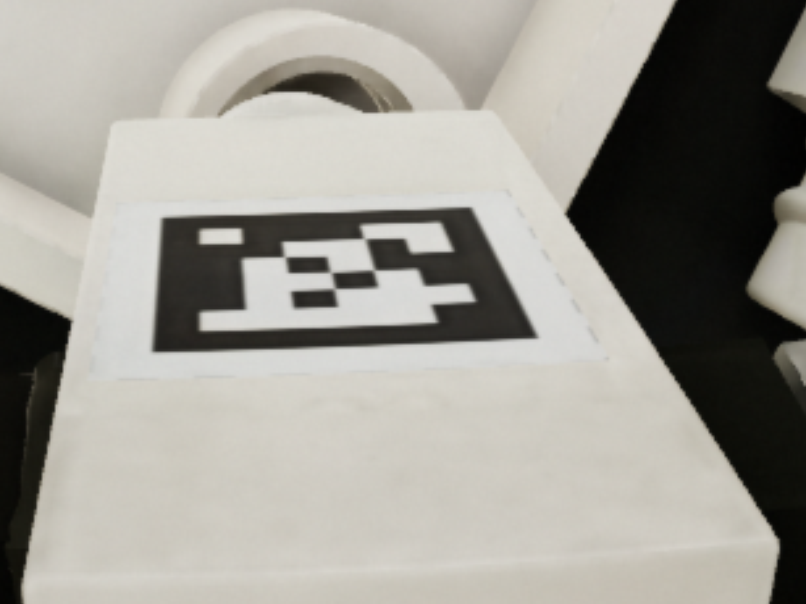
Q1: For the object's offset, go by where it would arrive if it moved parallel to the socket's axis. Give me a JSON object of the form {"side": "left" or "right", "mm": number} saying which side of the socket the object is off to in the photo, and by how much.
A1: {"side": "left", "mm": 4.4}
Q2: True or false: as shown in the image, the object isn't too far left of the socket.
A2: False
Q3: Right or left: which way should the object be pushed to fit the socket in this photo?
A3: It should be pushed to the right.
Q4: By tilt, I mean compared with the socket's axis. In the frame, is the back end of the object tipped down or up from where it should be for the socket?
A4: down
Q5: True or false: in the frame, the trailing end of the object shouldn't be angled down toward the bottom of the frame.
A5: True
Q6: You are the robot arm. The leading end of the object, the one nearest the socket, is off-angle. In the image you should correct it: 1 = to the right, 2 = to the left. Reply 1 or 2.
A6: 2
